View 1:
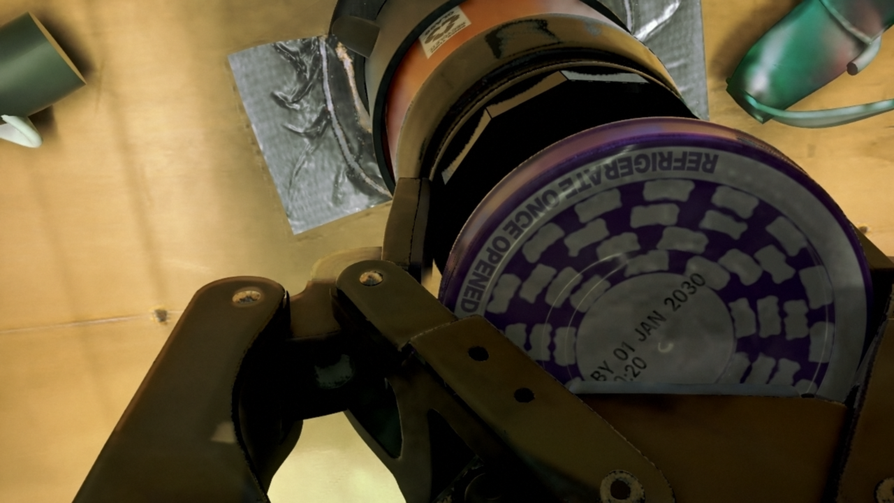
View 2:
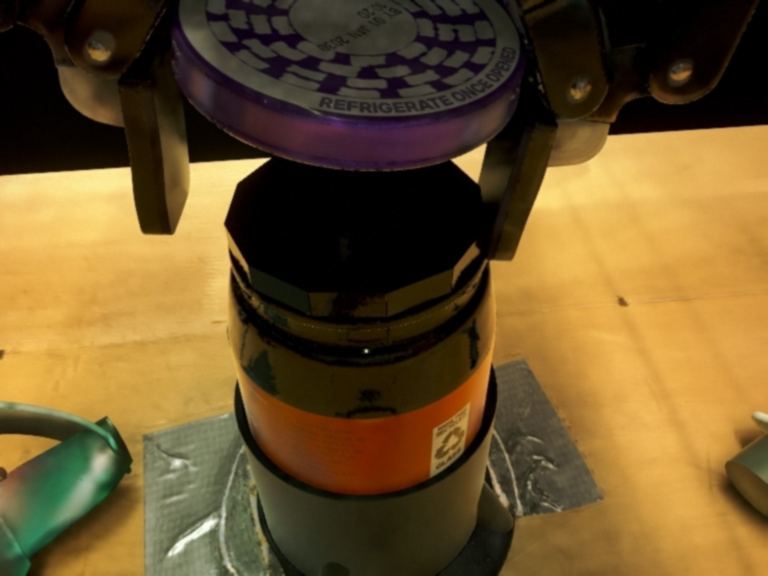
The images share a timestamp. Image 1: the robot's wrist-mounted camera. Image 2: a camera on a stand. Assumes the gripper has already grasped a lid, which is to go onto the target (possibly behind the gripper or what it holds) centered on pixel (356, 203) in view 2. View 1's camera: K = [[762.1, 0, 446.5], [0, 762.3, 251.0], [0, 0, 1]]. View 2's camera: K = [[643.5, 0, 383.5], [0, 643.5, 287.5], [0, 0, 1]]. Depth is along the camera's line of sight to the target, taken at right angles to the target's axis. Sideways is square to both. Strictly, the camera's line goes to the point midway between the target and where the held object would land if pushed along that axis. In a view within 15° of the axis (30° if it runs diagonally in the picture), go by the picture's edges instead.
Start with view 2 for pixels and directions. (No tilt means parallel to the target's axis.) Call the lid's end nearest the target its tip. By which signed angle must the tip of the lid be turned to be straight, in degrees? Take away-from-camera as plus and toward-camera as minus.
-6°

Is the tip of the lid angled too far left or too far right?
Too far left

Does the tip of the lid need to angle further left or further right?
Further right

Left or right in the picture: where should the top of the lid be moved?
Left

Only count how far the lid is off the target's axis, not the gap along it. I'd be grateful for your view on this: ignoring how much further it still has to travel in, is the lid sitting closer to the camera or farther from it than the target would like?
farther

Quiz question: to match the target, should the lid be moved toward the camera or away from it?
Toward it
